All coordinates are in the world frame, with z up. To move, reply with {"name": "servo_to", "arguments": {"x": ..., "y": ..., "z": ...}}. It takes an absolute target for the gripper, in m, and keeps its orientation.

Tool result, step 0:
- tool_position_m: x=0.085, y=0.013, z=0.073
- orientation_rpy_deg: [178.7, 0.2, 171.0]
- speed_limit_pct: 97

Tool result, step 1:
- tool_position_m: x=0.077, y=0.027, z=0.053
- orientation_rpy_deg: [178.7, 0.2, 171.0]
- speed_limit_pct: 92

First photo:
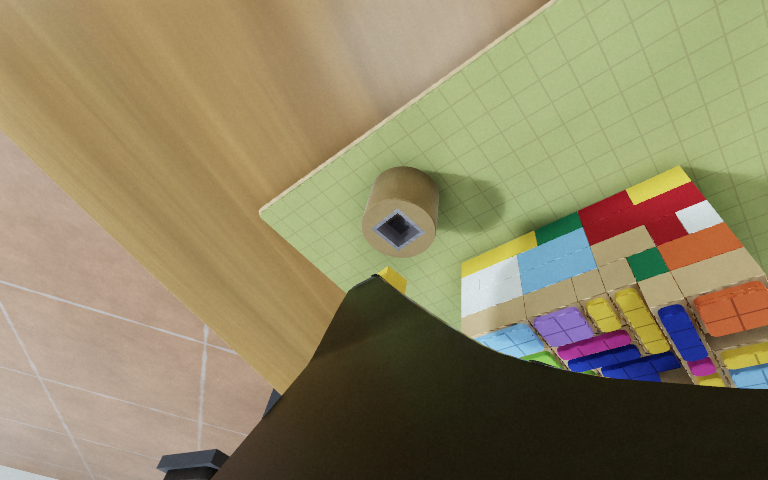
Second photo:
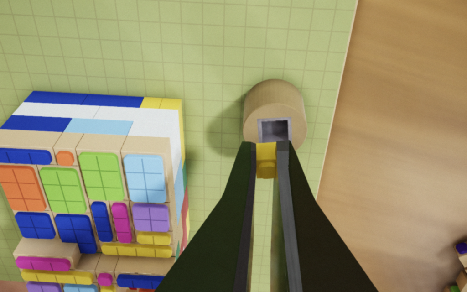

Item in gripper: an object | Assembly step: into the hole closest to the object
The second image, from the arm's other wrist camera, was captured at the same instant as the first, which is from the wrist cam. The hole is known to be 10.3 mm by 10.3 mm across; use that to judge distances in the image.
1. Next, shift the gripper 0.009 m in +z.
{"name": "servo_to", "arguments": {"x": 0.077, "y": 0.027, "z": 0.062}}

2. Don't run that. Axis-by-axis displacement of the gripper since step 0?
x=-0.008, y=0.014, z=-0.020
